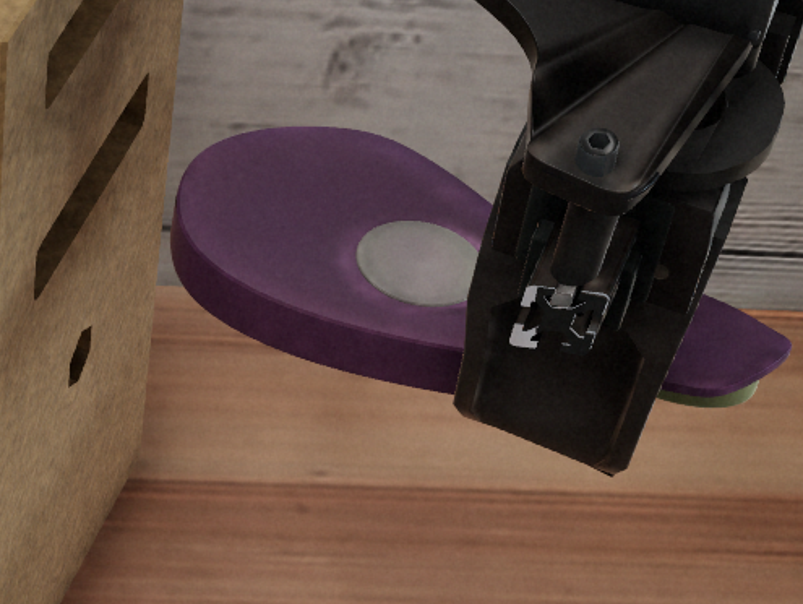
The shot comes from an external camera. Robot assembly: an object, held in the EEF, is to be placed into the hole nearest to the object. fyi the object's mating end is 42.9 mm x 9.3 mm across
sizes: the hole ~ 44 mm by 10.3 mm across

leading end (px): x=179, y=193
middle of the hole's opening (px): x=92, y=183
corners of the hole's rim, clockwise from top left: x=149, y=68, x=144, y=123, x=33, y=306, x=36, y=250
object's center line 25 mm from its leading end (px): x=348, y=244

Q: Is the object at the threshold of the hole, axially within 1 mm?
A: no
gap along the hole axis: 12.7 mm
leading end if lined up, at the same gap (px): x=176, y=209
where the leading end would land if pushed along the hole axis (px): x=95, y=168

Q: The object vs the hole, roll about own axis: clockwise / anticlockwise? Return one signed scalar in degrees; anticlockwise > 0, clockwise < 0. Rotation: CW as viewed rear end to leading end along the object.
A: -2

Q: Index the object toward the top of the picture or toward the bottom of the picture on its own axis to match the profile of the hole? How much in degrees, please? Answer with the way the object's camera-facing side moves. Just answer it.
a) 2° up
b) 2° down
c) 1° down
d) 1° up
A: b

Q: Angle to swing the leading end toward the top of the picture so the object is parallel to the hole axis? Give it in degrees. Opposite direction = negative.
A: 0

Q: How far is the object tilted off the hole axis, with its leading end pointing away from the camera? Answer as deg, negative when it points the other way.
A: -1

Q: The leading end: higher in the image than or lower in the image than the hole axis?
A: higher

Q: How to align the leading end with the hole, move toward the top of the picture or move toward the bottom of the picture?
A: down
